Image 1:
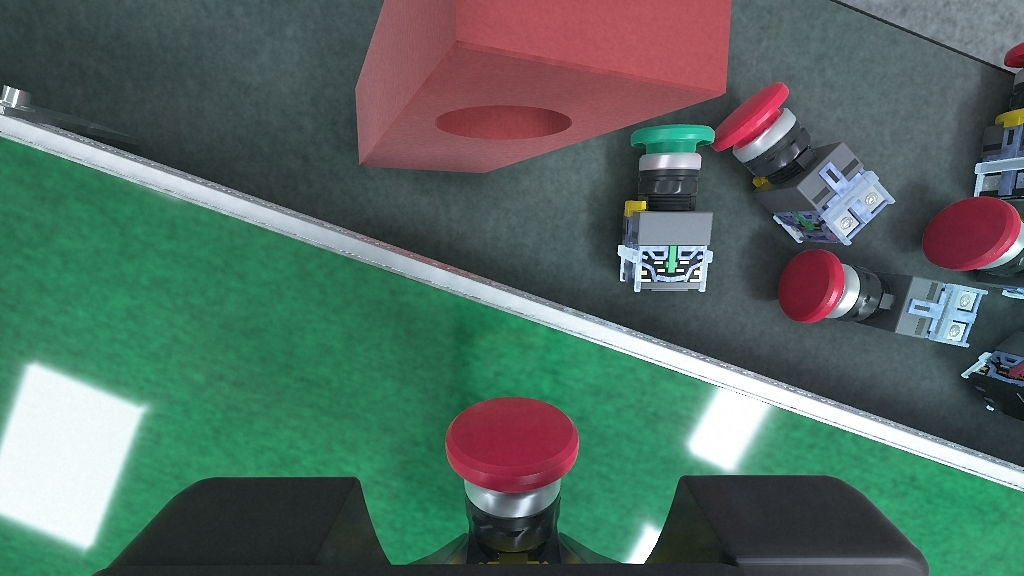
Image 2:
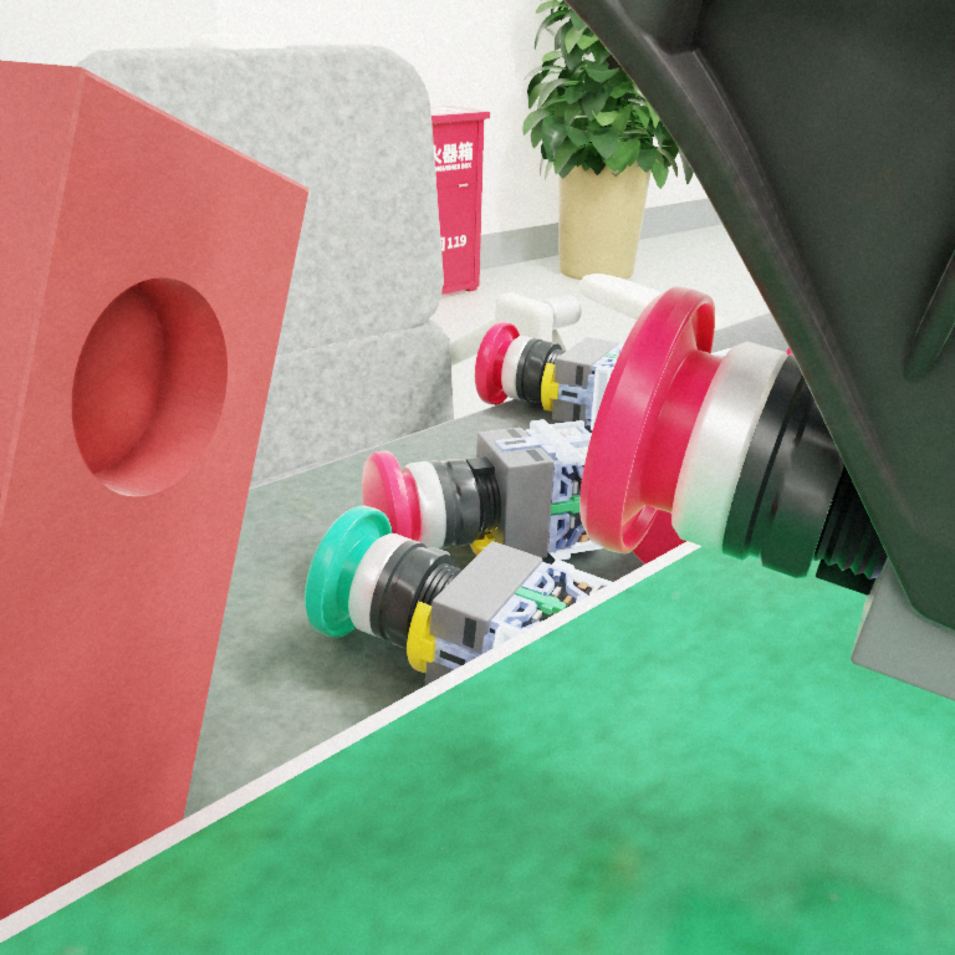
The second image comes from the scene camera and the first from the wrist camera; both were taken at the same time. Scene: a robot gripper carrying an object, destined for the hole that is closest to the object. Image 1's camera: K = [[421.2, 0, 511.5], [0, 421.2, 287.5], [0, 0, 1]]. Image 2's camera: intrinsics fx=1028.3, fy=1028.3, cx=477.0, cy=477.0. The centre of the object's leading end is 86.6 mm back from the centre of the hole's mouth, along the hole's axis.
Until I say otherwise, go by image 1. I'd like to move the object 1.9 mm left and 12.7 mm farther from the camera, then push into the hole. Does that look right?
No. Tilt the object's rear end 7° closer to the camera, pivoting on its leading end. Then make that move, and slide it straight in.
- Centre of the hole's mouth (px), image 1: (503, 125)
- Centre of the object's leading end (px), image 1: (511, 422)
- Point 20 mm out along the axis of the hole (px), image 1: (504, 194)
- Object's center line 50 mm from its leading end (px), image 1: (513, 559)
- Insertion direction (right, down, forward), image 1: [0.00, -0.99, -0.14]
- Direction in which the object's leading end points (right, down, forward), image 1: [-0.01, -0.97, -0.25]
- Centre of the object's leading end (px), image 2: (618, 411)
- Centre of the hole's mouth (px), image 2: (156, 389)
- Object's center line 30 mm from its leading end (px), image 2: (823, 475)
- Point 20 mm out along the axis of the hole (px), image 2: (245, 409)
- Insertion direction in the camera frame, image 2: [-0.90, -0.22, 0.38]
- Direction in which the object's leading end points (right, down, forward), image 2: [-0.89, -0.31, 0.33]
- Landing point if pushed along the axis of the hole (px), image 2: (156, 318)
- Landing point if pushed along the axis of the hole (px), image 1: (510, 113)
